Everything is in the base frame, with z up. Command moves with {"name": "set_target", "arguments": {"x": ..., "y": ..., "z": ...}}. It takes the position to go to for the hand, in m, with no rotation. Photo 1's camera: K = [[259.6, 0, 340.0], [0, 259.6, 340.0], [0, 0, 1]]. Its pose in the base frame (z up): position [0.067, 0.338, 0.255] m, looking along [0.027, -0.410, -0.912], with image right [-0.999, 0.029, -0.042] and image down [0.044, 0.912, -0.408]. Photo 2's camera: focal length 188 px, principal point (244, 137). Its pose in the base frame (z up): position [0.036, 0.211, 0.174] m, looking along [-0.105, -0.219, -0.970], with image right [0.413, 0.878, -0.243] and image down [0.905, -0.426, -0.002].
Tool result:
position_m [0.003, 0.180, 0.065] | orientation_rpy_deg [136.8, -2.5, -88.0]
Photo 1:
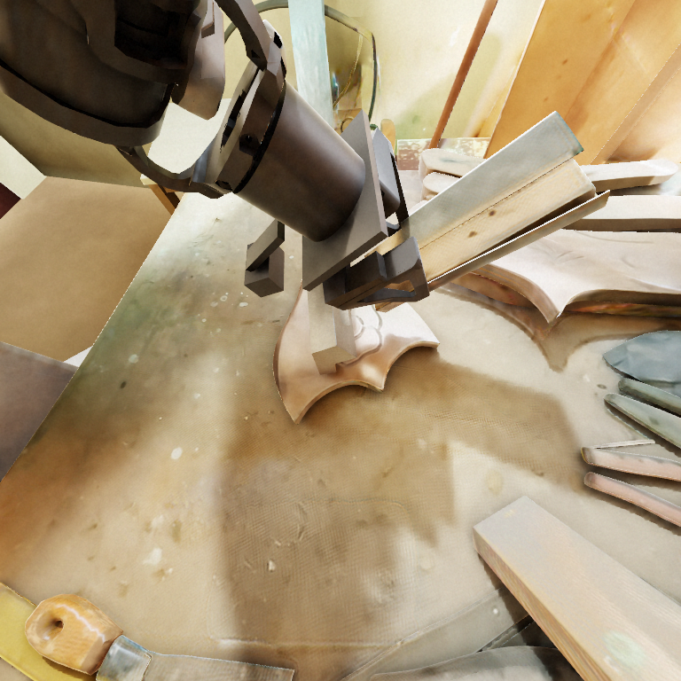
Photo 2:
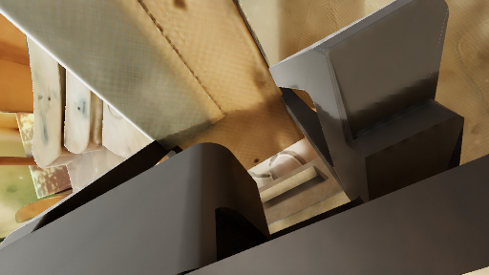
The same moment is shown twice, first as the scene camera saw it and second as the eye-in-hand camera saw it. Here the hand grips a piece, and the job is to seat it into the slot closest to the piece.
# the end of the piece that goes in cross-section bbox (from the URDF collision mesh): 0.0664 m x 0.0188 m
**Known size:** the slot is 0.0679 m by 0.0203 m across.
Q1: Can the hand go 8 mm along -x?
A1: {"name": "set_target", "arguments": {"x": -0.005, "y": 0.180, "z": 0.065}}
